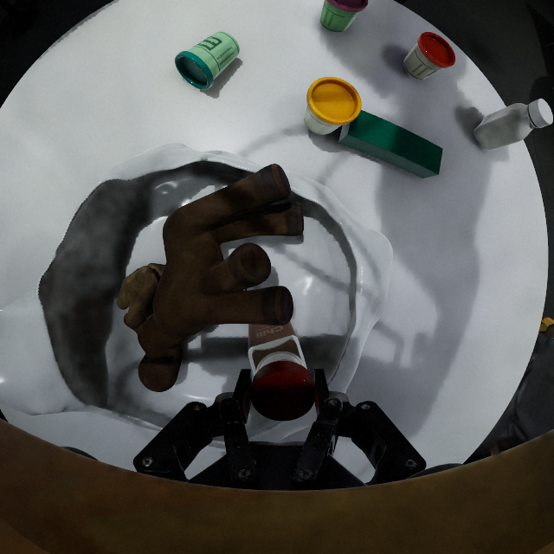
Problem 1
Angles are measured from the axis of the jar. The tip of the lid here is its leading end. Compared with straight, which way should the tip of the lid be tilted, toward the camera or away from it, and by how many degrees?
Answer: Away from the camera, 3.1°
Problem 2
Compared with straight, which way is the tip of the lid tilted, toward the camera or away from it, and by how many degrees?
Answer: Toward the camera, 3.1°
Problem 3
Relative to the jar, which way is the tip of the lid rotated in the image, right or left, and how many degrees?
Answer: Right, 8.4 degrees
